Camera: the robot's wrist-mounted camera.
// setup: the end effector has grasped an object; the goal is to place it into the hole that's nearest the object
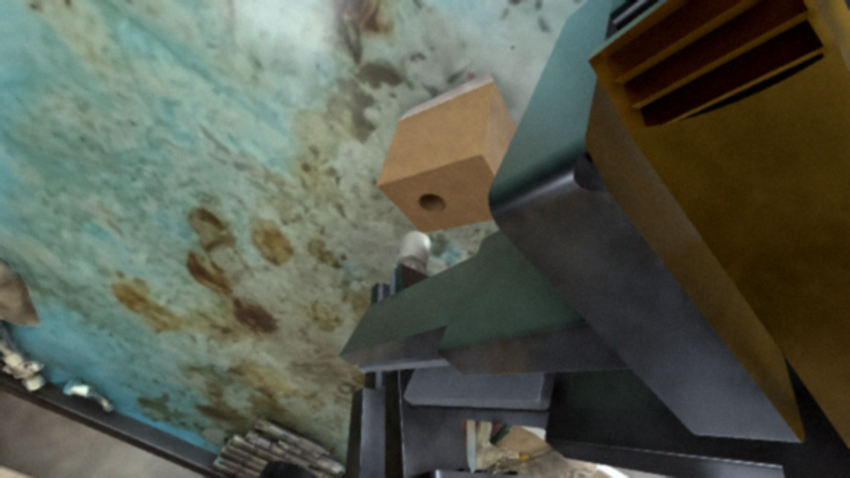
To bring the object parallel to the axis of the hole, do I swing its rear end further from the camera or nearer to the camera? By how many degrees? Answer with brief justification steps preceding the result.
Leading end at [416, 242]
10 mm back along its center line: [413, 256]
If it were straight, that would be at [412, 259]
The difference has a component of 3.2 px nearer to the camera
At about 1.01 px/mm, that's 3.2 / 1.01 = 3.2 mm
Its rear end leans asin(3.2 / 10) = 19° that way, so its leading end points further from the camera
=> 19° further
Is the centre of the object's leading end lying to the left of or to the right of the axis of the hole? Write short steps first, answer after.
Leading end at [416, 242], hole at [432, 203]
Gap along the axis ≈ 25.2 mm
Pushed straight in, it lands at [426, 202]
Its miss has a component of 5.6 px to the left
Scale that way ≈ 1.91 px/mm
Offset = 5.6 / 1.91 = 2.9 mm
=> left
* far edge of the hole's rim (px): [430, 211]
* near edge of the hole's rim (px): [434, 194]
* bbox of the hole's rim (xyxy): [418, 194, 445, 211]
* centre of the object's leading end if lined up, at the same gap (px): [422, 243]
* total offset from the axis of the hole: 2.9 mm
